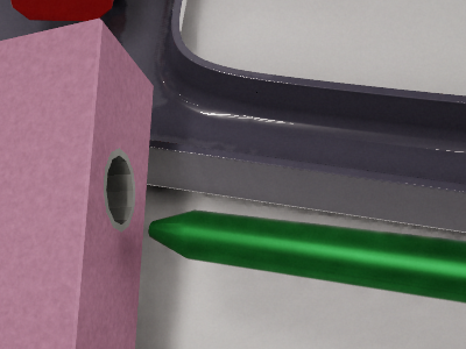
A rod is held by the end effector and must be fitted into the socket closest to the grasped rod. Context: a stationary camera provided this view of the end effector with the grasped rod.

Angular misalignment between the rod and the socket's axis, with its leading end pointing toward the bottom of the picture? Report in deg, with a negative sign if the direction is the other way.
-9
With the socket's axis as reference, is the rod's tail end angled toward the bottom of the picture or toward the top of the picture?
down
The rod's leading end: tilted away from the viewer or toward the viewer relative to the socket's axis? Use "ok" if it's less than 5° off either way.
ok
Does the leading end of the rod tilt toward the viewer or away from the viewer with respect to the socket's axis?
away
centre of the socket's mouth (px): (120,190)
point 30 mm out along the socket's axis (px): (281,180)
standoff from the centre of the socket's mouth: 7 mm
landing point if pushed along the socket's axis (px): (118,229)
